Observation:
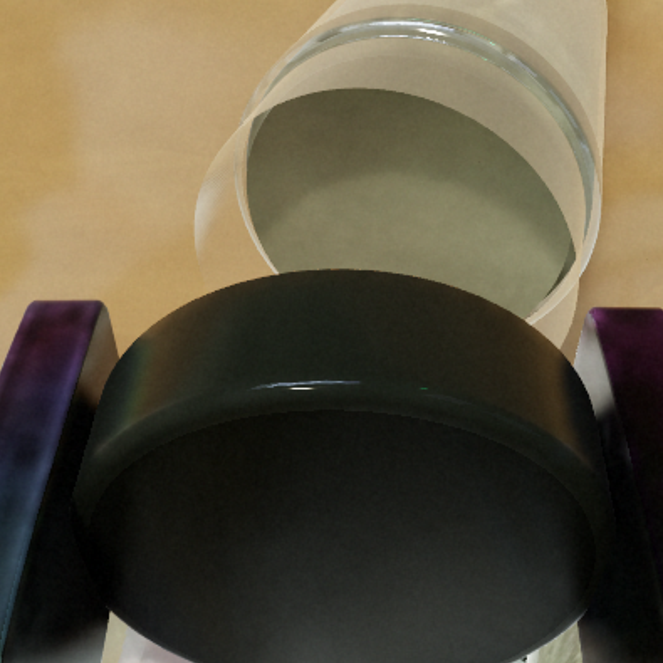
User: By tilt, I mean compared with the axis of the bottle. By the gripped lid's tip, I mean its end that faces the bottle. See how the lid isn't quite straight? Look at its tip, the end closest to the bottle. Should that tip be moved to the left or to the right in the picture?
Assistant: Right
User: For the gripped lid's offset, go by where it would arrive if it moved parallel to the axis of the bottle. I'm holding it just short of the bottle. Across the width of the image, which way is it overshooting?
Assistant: To the right.
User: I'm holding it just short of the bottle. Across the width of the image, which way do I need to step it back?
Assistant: To the left.
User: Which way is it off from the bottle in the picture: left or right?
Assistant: Right
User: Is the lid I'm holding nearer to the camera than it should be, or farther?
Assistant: It's farther than it should be.
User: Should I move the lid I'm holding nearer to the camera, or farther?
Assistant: I should move it nearer.
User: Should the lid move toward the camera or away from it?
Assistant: toward
